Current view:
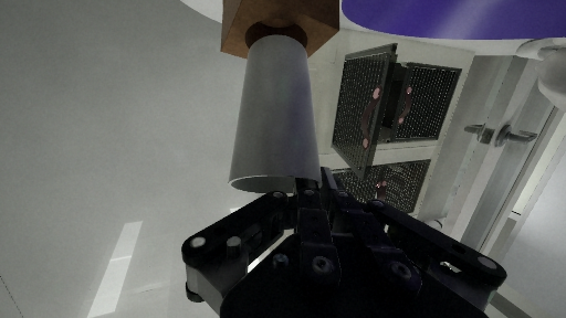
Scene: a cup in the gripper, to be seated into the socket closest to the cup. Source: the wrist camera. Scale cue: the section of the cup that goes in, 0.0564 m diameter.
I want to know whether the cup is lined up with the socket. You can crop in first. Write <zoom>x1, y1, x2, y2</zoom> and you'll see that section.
<zoom>140, 0, 410, 270</zoom>
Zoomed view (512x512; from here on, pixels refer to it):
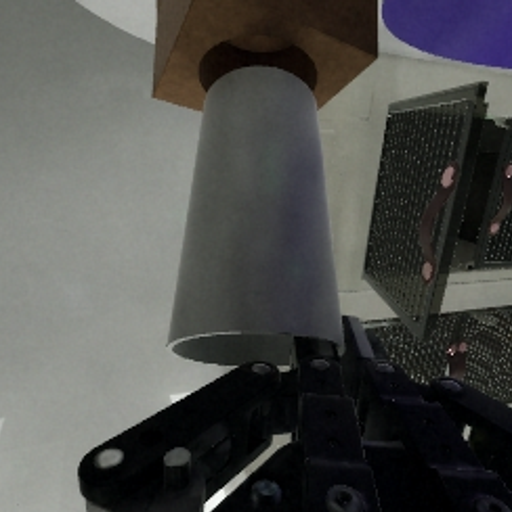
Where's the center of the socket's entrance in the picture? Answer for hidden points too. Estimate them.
[258, 79]
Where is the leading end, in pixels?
[260, 114]
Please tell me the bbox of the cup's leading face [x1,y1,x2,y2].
[203, 65, 317, 151]
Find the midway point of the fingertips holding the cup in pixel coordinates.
[327, 338]
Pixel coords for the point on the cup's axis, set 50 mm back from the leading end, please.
[259, 208]
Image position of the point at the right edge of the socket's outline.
[317, 82]
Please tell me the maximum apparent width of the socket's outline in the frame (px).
120 px
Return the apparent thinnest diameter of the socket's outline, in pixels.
77 px
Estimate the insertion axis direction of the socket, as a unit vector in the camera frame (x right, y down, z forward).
[0.02, -0.99, 0.11]
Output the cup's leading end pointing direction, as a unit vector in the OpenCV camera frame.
[0.01, -0.95, 0.32]
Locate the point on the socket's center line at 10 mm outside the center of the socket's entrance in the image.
[257, 99]
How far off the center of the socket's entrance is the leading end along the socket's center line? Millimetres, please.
22 mm
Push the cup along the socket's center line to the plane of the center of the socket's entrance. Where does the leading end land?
[261, 70]
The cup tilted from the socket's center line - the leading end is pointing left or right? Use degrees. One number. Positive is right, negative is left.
0
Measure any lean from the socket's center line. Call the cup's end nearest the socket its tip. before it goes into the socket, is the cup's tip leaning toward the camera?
no
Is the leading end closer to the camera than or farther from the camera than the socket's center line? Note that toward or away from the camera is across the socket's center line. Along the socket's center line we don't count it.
Closer
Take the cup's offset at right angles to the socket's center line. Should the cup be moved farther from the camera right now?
Yes
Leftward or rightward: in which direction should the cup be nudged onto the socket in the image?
Leftward
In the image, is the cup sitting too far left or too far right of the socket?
Right
